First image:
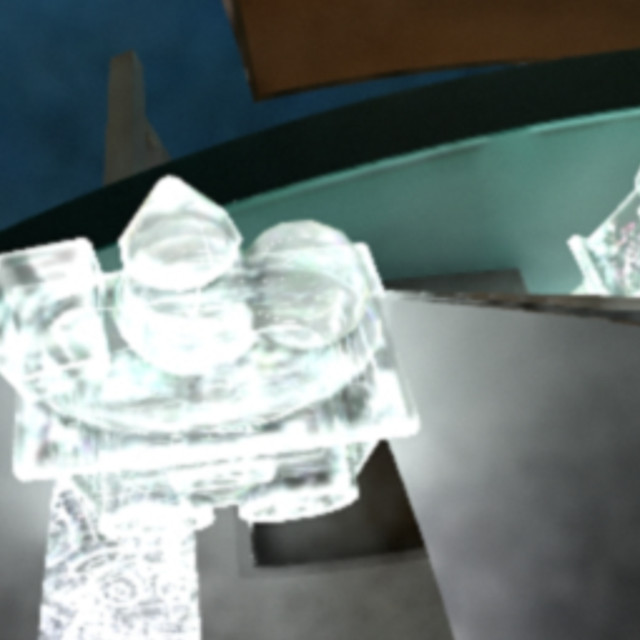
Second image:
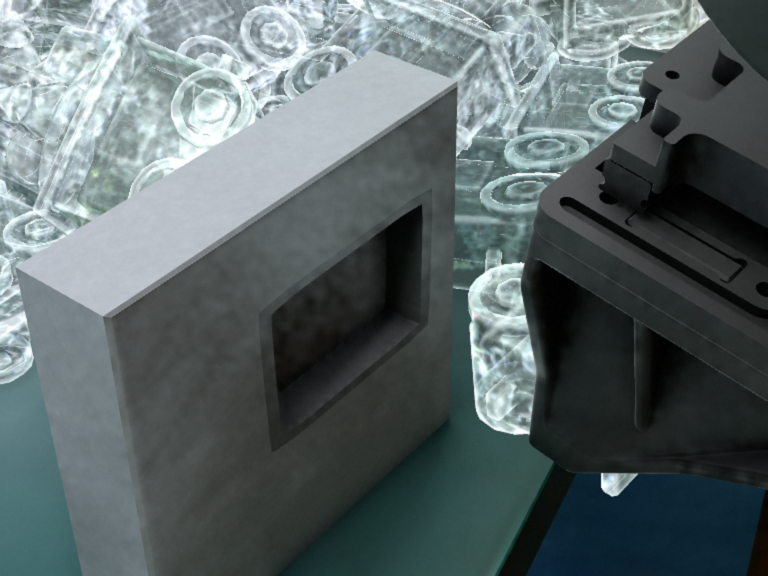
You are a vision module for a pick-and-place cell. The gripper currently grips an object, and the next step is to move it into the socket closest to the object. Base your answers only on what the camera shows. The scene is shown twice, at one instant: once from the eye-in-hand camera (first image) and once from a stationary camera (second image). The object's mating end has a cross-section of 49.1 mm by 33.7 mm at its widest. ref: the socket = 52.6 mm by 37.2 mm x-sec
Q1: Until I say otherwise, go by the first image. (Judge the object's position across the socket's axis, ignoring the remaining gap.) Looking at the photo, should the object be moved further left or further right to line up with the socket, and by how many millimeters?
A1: Further right, 30.0 mm
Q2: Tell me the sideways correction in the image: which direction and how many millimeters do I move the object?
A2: Right, 30.0 mm
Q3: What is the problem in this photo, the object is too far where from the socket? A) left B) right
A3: A
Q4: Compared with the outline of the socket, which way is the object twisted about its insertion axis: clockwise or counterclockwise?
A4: It's twisted counterclockwise.
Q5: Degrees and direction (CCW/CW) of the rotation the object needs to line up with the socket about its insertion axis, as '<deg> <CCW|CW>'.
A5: 2 CW
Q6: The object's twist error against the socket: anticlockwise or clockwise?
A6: The twist error is anticlockwise.
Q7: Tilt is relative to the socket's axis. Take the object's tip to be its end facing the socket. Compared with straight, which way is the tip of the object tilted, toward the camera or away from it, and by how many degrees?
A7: Away from the camera, 3°
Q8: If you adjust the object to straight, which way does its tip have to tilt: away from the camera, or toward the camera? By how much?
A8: Toward the camera, 3 degrees
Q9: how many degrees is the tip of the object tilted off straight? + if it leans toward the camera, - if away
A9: -3°
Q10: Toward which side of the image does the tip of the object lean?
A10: Left
